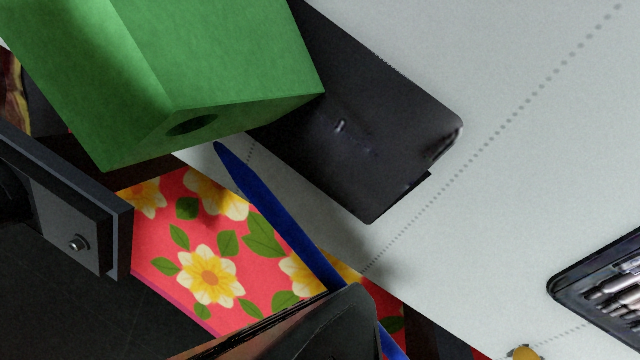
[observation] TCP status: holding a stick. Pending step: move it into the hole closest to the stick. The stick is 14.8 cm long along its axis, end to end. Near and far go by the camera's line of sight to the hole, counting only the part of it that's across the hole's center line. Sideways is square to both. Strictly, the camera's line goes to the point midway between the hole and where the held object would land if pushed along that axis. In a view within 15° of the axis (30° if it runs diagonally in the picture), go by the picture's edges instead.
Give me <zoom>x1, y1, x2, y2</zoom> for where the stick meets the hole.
<zoom>130, 100, 290, 260</zoom>
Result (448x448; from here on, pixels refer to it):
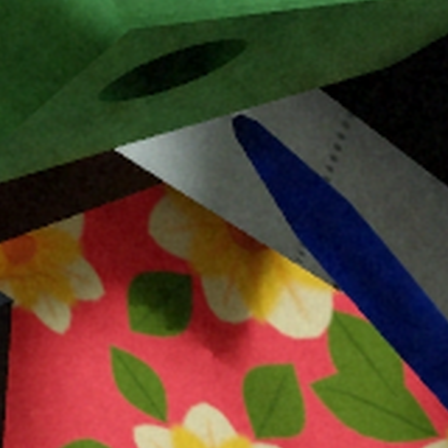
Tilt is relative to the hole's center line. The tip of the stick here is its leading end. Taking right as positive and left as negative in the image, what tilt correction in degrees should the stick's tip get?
10°
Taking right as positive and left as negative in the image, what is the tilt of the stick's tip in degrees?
-10°
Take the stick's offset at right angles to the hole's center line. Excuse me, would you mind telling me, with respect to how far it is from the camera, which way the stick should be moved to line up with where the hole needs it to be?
Nearer the camera
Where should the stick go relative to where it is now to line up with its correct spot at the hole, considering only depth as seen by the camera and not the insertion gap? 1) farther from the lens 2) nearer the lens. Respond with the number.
2
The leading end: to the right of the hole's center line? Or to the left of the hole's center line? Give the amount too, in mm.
Right, 2.2 mm
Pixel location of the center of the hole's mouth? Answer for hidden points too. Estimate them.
(176, 70)
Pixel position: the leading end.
(236, 116)
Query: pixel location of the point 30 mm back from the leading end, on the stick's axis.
(429, 344)
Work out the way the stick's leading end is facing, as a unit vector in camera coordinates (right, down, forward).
[-0.56, -0.78, -0.28]
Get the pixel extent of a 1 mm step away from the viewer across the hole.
3.0
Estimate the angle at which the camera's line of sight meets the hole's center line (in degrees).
78°
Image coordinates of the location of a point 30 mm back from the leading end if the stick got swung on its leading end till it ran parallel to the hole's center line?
(388, 375)
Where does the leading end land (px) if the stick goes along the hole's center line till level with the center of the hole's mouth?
(213, 77)
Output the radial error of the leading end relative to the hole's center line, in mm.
8.1 mm
